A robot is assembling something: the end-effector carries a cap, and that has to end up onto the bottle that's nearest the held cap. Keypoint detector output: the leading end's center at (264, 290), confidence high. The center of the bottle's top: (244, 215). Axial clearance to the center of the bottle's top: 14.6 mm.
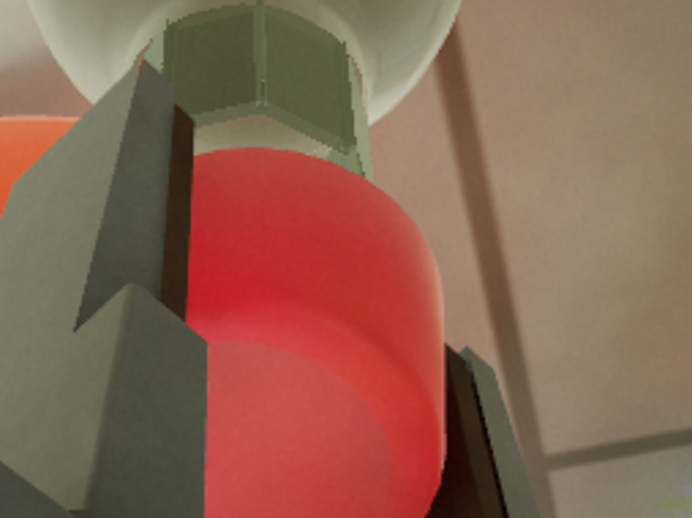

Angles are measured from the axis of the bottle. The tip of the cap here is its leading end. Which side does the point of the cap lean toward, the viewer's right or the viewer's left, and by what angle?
The viewer's right, 5.5°
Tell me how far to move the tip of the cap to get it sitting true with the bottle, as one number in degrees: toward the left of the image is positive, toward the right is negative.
5.5°
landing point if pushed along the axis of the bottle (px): (262, 195)
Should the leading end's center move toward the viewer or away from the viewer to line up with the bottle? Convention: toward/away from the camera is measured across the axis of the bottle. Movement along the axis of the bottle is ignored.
away
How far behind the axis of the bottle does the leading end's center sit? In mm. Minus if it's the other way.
-2.3
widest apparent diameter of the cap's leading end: 346 px
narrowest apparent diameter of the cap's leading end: 281 px
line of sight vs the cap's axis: 35.6°
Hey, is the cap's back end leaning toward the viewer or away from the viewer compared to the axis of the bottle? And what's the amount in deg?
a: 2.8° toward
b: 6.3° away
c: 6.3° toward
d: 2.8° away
a
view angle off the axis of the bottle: 35.5°
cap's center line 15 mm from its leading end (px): (247, 398)
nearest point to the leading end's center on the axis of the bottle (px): (244, 311)
